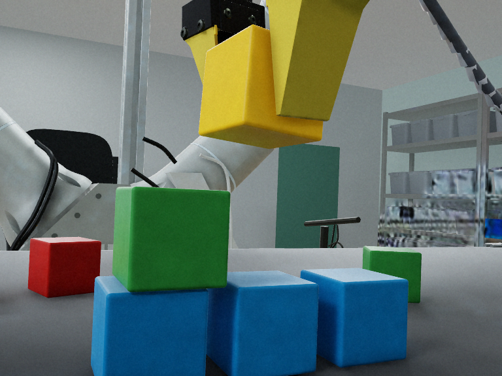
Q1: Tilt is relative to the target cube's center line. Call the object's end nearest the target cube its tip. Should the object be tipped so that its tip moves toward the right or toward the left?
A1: Its tip should move toward the right.
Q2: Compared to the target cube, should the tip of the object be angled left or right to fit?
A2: Right.
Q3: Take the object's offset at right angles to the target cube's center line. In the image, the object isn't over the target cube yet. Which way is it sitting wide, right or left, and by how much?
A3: Left, 2.8 mm
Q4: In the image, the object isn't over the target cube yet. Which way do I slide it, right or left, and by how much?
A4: Right, 2.8 mm
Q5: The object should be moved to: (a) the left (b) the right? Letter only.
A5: b
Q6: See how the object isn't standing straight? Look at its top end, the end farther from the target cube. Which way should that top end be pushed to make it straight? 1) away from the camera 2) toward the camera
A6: 2
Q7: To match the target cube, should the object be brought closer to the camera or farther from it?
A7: Farther
